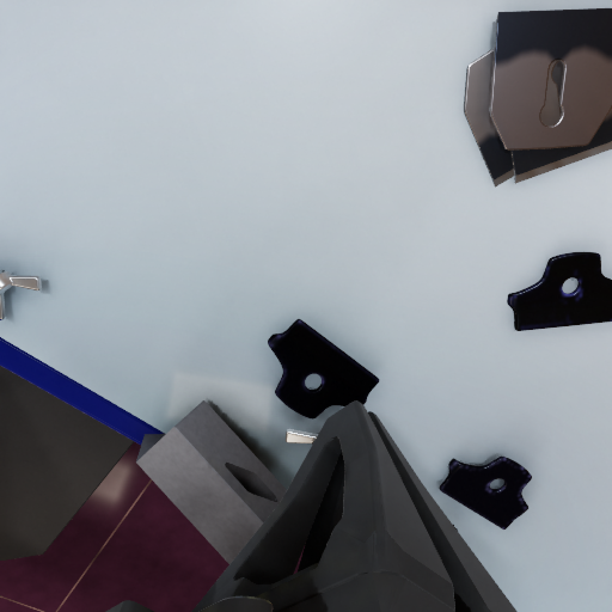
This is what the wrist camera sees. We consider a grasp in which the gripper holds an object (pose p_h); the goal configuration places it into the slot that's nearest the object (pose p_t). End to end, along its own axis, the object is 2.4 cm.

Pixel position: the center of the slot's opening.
[251, 482]

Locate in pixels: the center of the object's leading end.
[305, 456]

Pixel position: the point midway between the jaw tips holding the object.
[351, 416]

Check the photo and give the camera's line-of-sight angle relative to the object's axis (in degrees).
55 degrees

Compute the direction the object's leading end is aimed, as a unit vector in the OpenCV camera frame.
[-0.68, 0.59, 0.42]

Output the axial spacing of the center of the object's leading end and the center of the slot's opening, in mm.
28 mm

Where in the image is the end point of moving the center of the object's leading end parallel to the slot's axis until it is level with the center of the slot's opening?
[257, 491]

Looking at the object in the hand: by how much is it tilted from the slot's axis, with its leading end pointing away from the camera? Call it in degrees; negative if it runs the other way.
-3

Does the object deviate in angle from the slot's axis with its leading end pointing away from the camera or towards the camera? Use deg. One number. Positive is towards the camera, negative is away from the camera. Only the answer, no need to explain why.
+3

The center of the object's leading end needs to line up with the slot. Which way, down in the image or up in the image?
up

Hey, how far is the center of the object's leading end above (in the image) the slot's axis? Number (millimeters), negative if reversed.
-4
